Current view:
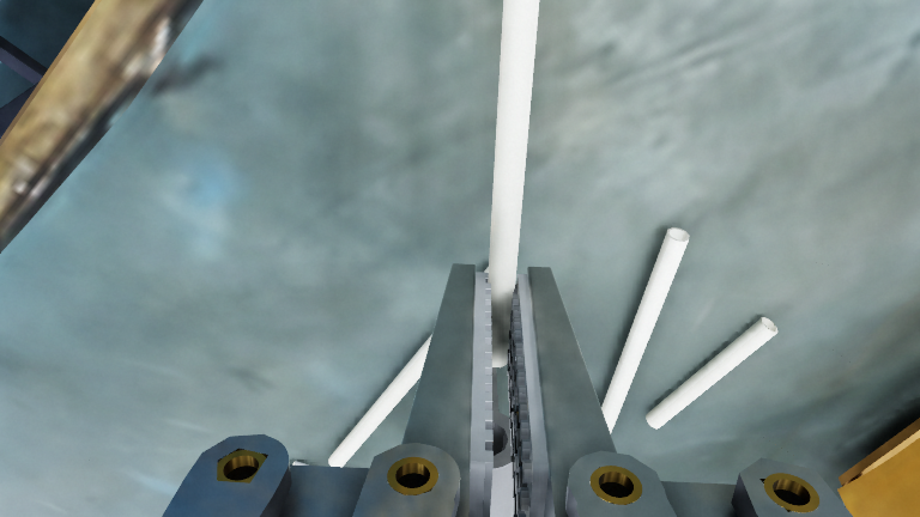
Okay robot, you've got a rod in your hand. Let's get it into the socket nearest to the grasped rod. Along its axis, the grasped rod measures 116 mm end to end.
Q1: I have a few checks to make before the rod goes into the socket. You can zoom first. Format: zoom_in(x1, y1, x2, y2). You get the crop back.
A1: zoom_in(210, 157, 570, 517)
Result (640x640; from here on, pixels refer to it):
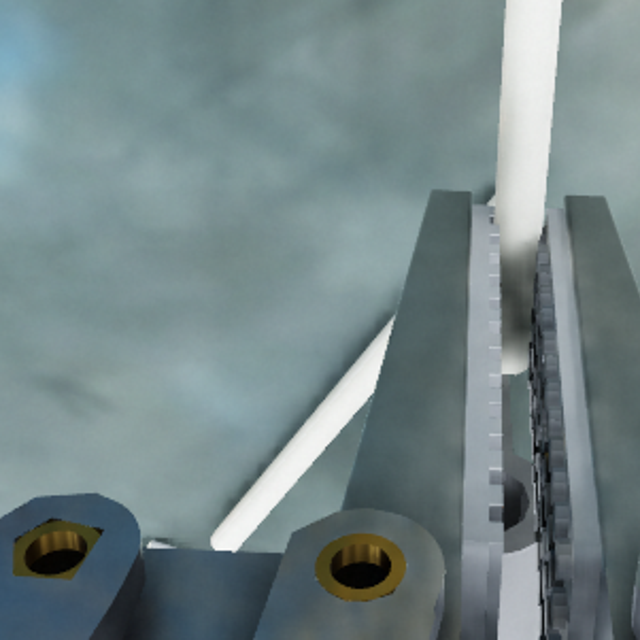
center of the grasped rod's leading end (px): (508, 359)
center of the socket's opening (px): (494, 500)
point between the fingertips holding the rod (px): (513, 295)
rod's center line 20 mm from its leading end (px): (518, 226)
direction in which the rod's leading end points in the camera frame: [-0.02, 0.82, 0.58]
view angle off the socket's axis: 35°
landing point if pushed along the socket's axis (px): (495, 520)
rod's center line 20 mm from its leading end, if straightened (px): (519, 236)

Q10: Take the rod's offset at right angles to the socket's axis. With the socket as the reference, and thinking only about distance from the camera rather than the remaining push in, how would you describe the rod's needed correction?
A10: Further from the camera

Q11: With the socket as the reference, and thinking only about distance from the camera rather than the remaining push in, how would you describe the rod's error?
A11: Closer to the camera than the target

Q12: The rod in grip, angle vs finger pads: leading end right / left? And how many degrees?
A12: 0°

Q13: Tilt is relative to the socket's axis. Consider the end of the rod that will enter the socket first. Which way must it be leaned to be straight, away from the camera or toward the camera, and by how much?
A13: Away from the camera, 5°

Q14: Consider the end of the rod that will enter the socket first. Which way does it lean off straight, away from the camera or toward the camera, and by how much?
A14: Toward the camera, 5°

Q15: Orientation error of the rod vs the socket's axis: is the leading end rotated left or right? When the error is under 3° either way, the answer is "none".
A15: none

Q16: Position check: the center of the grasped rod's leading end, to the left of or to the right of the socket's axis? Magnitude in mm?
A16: 0.4 mm right

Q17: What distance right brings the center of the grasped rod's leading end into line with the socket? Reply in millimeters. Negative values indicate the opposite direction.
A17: -0.4
